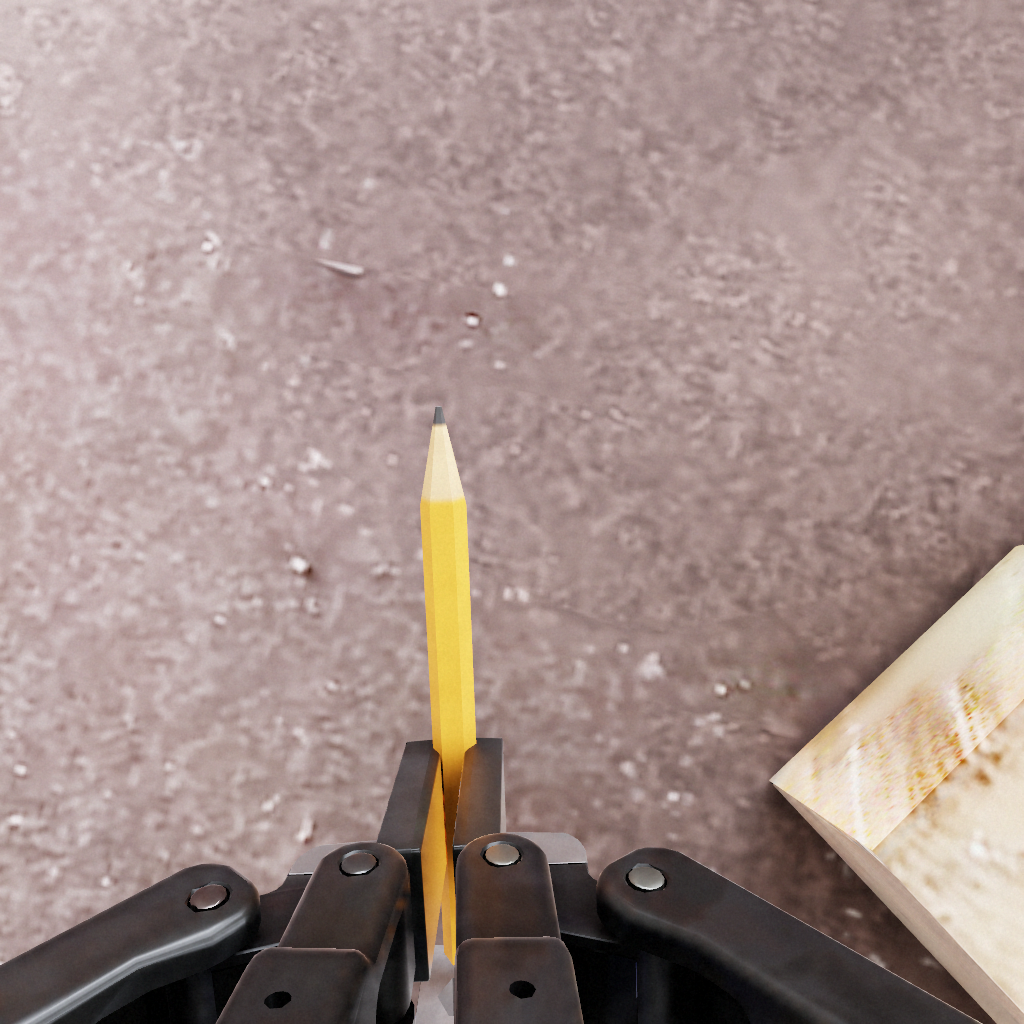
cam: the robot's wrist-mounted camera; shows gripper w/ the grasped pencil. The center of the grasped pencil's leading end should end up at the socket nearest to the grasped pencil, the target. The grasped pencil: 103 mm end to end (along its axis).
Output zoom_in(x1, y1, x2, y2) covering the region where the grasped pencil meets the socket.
zoom_in(420, 894, 550, 1024)
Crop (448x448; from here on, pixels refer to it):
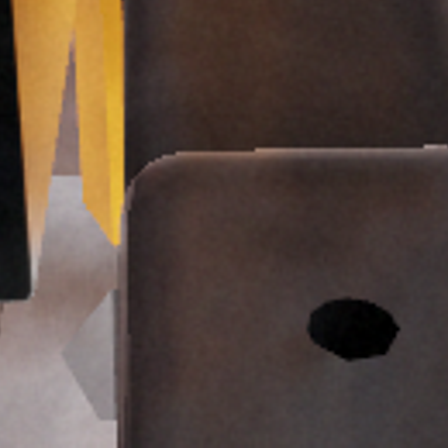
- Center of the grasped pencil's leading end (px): [153, 199]
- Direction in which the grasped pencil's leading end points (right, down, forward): [0.03, 0.98, 0.21]
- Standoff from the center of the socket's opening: 6 mm
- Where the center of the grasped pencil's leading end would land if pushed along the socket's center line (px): [155, 294]

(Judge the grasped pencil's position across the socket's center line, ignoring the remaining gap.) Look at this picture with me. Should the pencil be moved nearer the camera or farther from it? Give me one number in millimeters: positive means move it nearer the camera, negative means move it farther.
+4 mm

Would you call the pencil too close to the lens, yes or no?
No

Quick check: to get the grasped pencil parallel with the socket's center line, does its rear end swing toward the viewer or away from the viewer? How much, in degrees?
Toward, 2°

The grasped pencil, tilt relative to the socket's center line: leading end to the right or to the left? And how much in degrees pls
Right, 1°

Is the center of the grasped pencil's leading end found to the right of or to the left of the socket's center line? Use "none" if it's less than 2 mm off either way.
none

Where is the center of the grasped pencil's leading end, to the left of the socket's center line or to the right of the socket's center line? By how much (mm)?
0 mm
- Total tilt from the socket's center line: 2°
